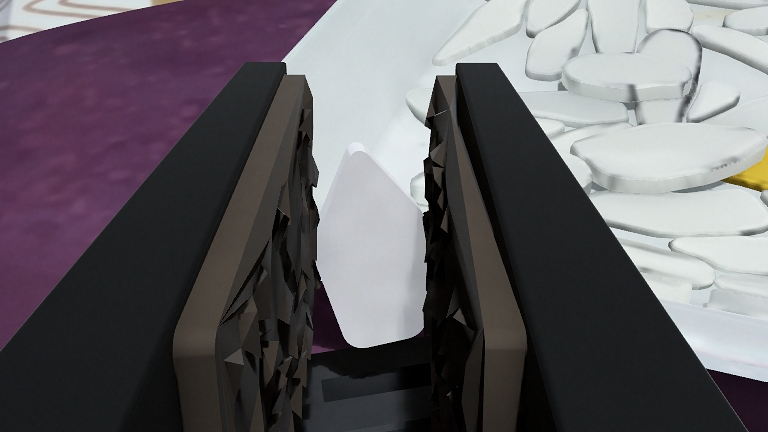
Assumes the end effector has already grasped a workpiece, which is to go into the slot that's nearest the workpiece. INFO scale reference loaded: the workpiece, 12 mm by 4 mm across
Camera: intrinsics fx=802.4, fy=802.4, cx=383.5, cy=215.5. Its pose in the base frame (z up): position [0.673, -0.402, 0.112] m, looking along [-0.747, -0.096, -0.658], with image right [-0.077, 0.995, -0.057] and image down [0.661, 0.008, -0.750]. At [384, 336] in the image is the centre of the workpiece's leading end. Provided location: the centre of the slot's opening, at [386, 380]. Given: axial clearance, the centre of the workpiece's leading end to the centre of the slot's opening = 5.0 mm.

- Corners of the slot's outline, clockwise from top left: [321, 379], [443, 360], [454, 381], [323, 402]
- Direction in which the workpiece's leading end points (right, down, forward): [0.12, 0.94, 0.31]
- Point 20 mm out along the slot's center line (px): [363, 202]
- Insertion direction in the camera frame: [0.12, 0.97, 0.21]
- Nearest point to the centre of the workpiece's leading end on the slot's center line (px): [380, 338]
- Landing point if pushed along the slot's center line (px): [389, 378]

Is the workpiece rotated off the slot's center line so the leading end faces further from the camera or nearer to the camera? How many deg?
Further, 6°

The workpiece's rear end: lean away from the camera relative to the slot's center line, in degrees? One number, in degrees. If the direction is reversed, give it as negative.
-6

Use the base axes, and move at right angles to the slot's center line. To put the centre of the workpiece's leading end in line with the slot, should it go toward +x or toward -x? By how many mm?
+x, 0.5 mm

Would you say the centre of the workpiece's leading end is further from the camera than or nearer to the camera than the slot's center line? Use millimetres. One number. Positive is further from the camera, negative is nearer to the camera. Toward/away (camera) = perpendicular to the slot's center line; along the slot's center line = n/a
0.5

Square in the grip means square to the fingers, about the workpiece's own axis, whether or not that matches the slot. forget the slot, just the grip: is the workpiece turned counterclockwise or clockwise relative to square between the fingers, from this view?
counterclockwise

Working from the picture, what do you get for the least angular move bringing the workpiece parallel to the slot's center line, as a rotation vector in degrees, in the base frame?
[1, -6, 0]

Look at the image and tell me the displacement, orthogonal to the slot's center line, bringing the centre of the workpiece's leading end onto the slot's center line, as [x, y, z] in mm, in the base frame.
[0.5, -0.3, 0.2]

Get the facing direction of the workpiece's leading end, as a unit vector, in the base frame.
[0.38, 0.09, -0.92]
